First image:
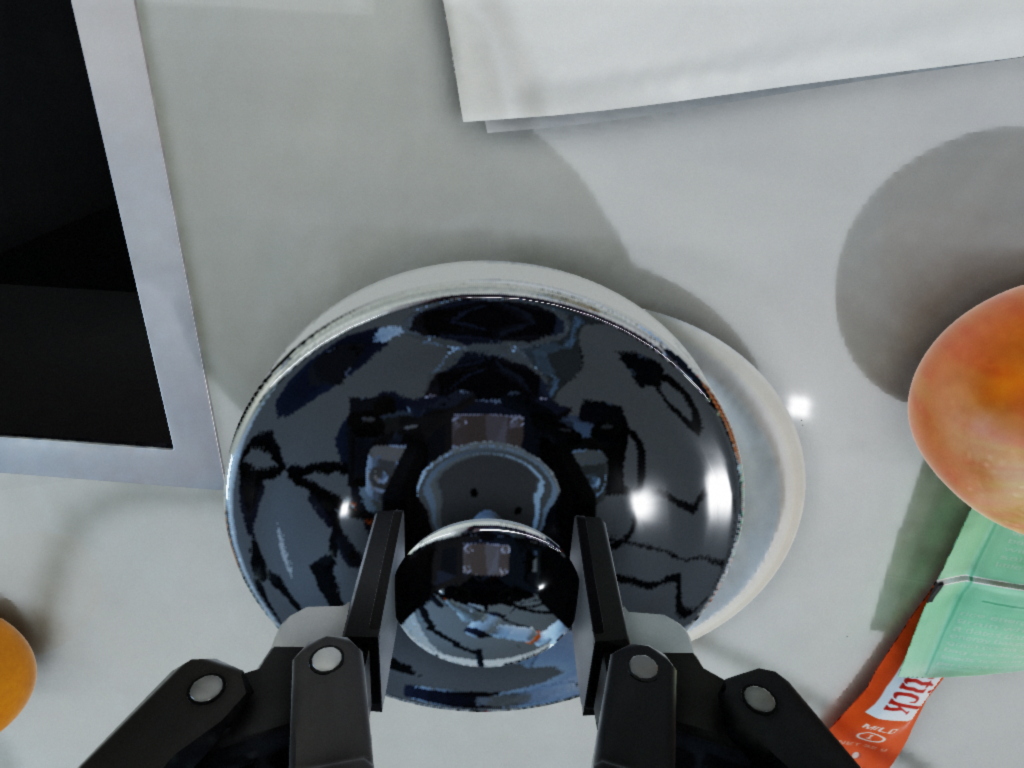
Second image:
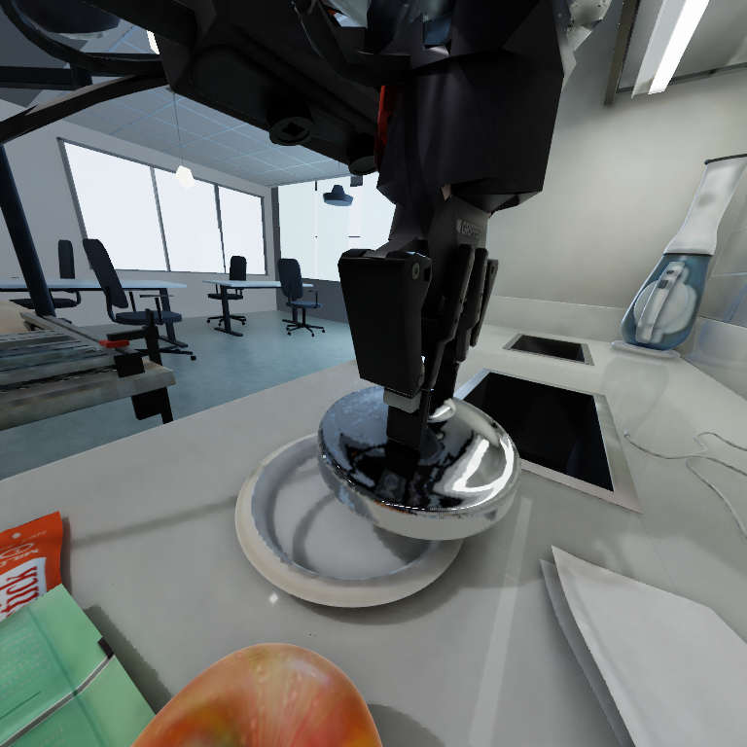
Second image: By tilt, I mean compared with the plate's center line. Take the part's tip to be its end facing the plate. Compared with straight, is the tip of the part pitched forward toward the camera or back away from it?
The tip is pitched back away from the camera.

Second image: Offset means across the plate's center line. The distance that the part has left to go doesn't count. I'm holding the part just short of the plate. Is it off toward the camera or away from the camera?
It's off away from the camera.

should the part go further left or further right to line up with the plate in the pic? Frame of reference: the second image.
further left

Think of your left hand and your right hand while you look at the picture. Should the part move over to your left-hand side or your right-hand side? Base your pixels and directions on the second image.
It should move over to the left-hand side.

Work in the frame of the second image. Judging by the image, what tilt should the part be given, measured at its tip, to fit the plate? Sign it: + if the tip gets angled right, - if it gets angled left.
2°
